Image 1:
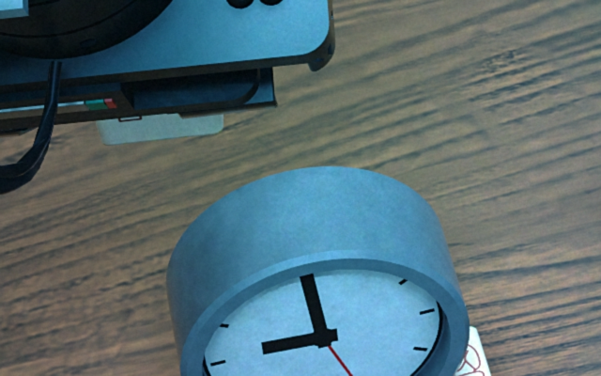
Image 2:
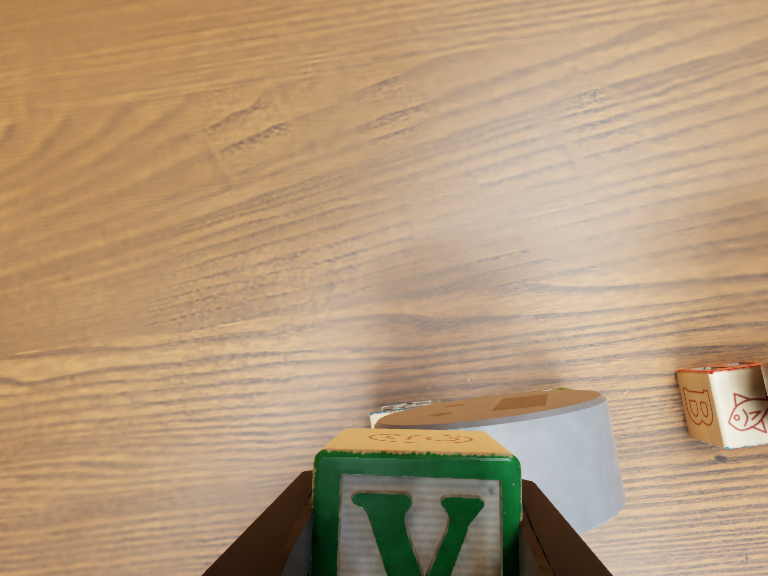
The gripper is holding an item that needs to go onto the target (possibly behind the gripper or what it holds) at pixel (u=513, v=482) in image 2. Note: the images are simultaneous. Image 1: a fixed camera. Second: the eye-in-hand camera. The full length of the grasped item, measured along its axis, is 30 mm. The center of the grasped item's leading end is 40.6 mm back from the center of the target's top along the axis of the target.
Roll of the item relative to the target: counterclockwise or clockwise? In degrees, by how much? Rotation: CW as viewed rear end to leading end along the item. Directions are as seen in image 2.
clockwise, 9°

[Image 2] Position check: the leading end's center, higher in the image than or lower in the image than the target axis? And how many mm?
higher, 3.7 mm
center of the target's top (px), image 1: [294, 212]
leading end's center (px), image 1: [164, 99]
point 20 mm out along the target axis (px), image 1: [282, 157]
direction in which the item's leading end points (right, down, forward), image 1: [0.14, 0.70, 0.70]
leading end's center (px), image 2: [414, 508]
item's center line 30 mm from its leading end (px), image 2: [415, 563]
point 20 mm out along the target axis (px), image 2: [529, 502]
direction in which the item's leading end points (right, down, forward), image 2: [0.05, 0.15, 0.99]
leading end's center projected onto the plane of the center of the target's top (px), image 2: [415, 466]
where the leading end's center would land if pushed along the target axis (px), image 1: [194, 214]

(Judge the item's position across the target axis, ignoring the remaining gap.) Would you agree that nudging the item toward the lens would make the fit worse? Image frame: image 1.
No

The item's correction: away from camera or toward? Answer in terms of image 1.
Toward the camera.
